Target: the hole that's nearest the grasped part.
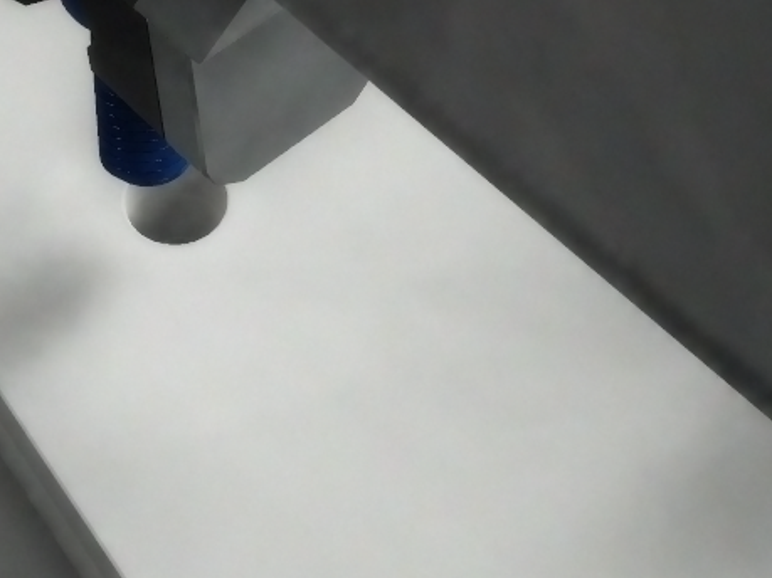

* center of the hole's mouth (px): [175, 199]
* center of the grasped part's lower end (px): [146, 154]
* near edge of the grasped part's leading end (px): [148, 190]
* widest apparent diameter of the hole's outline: 102 px
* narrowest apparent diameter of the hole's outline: 85 px
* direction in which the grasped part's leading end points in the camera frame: [0.02, 0.68, 0.74]
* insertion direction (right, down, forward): [0.01, 0.55, 0.83]
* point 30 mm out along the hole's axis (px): [165, 0]
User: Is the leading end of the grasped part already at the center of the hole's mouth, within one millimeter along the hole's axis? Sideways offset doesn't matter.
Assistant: no
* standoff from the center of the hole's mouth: 10.4 mm
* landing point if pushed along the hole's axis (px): [150, 219]
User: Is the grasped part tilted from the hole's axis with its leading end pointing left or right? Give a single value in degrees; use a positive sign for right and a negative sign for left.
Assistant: 0
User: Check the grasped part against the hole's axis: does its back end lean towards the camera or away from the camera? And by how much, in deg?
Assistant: 9° away
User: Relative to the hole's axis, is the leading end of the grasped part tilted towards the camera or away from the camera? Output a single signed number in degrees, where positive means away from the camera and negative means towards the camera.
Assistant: -9
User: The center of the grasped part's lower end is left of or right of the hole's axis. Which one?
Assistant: left
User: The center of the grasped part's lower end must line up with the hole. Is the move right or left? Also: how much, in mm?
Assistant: 2.3 mm right
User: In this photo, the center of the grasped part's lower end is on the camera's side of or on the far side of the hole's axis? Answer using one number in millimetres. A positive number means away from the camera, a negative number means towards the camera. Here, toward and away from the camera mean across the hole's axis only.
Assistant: -1.9
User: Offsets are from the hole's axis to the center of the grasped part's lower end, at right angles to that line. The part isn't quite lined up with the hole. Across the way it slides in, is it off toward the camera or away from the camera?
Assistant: toward
